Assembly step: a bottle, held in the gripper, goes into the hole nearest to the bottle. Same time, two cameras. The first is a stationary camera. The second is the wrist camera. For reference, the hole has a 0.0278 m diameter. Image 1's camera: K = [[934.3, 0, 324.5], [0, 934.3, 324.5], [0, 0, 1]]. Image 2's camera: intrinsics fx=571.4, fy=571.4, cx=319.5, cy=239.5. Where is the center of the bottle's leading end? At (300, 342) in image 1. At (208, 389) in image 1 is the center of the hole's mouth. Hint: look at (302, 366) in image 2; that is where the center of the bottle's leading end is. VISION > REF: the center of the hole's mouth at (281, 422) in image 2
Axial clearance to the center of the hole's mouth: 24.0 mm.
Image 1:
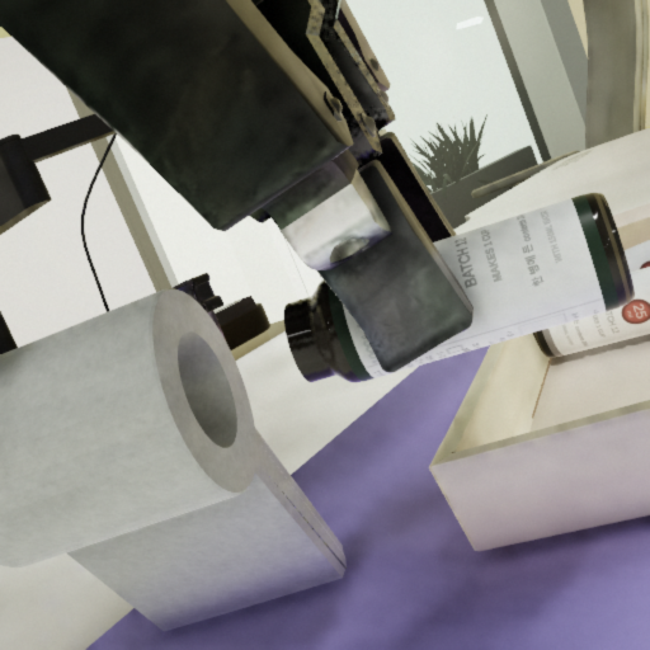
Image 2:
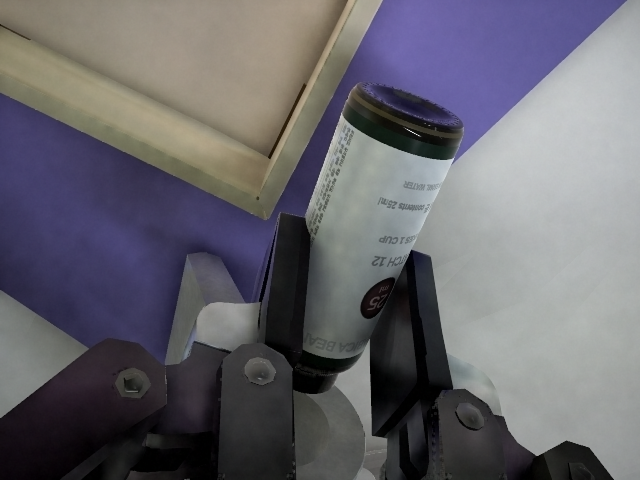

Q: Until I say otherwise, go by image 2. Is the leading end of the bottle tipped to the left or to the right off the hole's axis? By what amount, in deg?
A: Left, 1°

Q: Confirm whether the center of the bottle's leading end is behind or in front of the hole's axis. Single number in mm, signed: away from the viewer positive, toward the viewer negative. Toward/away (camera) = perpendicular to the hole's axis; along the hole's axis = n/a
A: -2.6

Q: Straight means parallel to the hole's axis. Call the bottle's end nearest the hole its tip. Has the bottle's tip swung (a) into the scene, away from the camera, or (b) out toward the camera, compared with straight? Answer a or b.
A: b

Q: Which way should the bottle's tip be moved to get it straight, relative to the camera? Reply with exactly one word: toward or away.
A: away
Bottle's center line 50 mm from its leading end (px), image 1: (521, 275)
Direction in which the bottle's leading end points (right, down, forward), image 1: [-0.93, 0.28, 0.25]
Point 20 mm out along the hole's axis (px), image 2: (301, 371)
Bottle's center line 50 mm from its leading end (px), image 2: (374, 192)
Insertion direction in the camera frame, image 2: [-0.28, 0.82, 0.50]
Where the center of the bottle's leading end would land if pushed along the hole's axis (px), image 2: (278, 429)
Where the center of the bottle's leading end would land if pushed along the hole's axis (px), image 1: (204, 378)

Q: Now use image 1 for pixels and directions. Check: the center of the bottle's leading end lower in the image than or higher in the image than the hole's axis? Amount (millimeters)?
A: Higher, 2.7 mm

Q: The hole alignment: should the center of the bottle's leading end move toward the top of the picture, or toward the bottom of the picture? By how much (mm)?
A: Down, 2.7 mm
